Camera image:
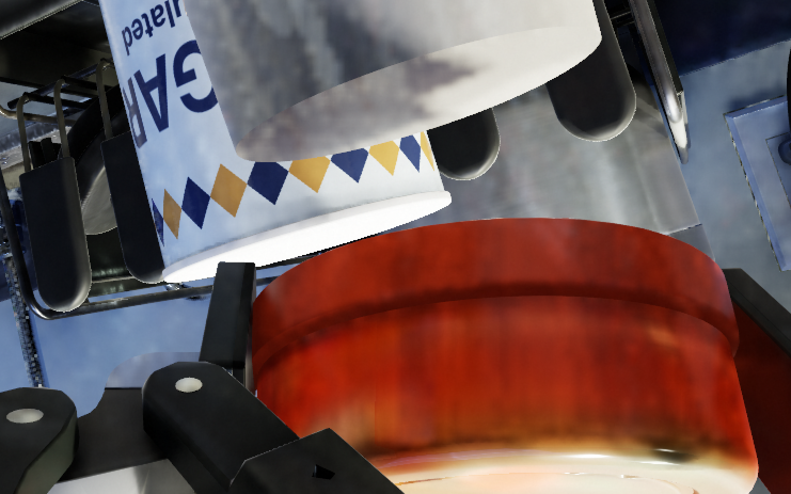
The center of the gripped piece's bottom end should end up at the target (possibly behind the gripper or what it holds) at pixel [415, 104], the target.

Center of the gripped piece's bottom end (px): (478, 317)
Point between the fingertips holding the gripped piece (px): (462, 297)
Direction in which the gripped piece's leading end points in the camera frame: [-0.01, -0.86, 0.52]
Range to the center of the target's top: 15.7 cm
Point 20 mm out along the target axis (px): (451, 219)
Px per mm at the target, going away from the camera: 1.1
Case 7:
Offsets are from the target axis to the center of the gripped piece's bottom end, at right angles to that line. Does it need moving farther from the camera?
No.
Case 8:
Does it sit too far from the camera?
Yes.
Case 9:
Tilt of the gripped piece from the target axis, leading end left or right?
Right
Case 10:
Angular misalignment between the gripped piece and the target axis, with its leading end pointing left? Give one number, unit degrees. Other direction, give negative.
-9.7
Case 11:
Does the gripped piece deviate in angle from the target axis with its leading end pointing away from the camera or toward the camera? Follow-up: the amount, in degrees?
Away, 23.8°
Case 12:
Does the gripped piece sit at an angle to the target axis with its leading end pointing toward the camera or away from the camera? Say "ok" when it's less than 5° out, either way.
Away
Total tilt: 25.6°
